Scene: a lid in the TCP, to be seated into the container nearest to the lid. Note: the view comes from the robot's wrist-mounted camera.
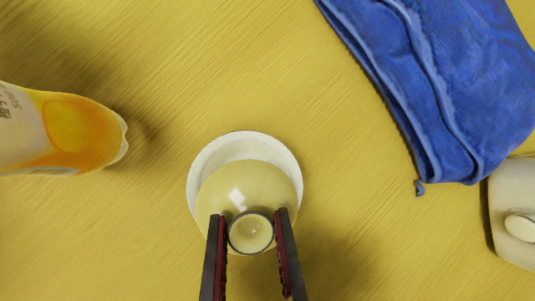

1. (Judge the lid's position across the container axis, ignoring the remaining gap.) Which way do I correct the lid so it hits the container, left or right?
left
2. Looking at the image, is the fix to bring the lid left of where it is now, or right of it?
The fix is to bring it left.
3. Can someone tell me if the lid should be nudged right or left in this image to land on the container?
It should be nudged left.
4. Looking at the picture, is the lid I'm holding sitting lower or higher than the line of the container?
lower
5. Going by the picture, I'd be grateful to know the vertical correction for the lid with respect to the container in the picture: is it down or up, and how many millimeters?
Up, 13.1 mm
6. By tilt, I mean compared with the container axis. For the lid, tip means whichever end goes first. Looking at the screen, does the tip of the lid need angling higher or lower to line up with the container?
Lower
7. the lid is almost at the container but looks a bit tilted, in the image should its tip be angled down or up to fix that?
its tip should be angled down.
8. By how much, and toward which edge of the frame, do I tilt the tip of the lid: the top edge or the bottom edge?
9.0° toward the bottom edge
